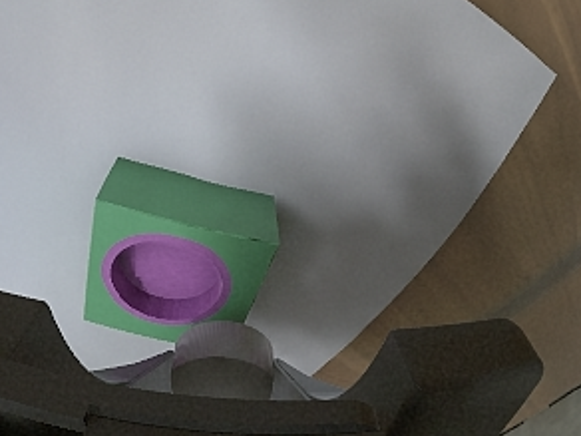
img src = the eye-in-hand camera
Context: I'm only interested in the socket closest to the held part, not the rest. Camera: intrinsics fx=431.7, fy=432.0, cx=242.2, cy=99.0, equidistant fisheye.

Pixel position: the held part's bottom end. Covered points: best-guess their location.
[226, 353]
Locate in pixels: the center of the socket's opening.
[165, 283]
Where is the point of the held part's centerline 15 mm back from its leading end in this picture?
[224, 383]
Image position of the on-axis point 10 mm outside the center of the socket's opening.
[161, 303]
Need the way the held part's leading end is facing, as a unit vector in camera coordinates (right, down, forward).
[0.01, -0.26, 0.96]
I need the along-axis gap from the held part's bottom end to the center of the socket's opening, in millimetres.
9.2 mm
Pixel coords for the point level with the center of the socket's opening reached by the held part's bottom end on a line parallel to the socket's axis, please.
[226, 335]
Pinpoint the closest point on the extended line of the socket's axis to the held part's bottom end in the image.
[161, 302]
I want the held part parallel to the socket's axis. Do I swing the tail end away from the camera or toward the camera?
away
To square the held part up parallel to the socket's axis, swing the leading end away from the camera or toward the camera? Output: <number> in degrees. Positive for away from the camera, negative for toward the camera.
-5
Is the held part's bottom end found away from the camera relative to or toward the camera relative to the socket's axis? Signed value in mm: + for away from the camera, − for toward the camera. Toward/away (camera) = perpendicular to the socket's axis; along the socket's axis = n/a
26.3
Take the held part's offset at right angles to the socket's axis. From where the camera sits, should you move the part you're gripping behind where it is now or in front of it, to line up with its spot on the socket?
In front
